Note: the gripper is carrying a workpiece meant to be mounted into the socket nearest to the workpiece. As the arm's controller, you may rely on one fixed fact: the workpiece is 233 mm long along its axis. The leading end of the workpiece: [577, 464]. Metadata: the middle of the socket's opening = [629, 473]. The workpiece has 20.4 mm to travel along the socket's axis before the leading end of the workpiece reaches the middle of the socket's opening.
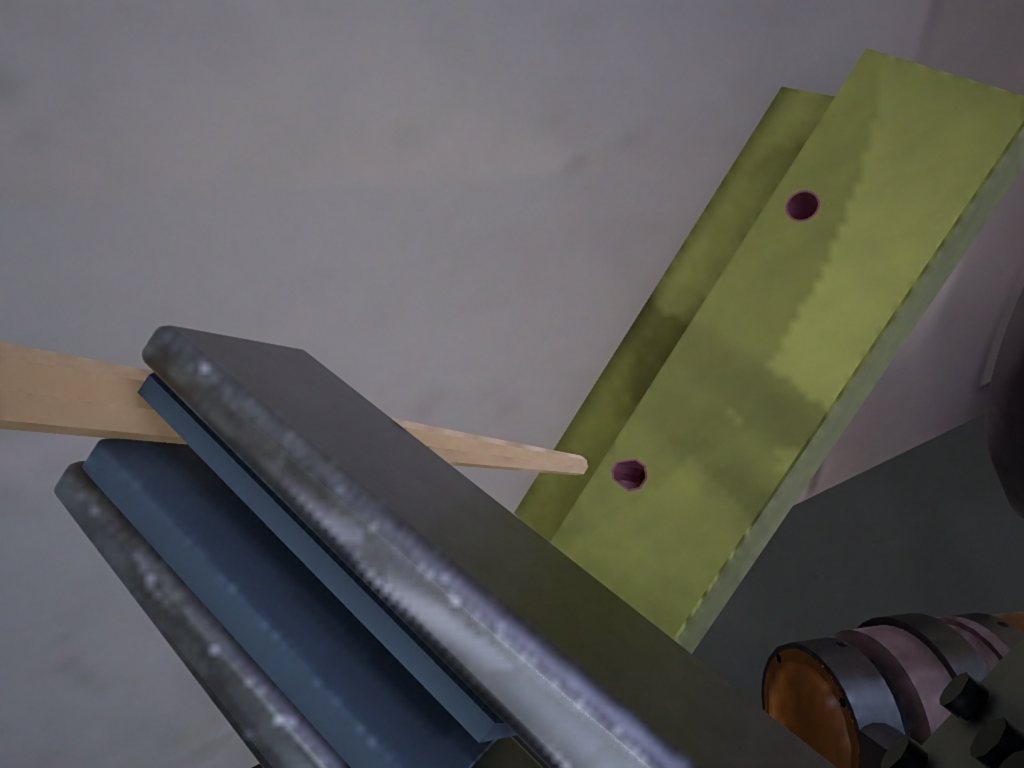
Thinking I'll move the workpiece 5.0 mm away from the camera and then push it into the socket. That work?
No. That move goes the wrong way. Tilt the workpiece's back end 4° away from the camera, pivoting on its leading end. Move the workpiece 5.0 mm towards the camera. Then guide it straight in.
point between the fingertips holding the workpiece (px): [195, 416]
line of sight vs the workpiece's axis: 21°
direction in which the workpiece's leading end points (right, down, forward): [0.43, 0.14, 0.89]
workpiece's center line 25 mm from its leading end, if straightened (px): [525, 453]
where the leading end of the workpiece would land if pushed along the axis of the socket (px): [611, 471]
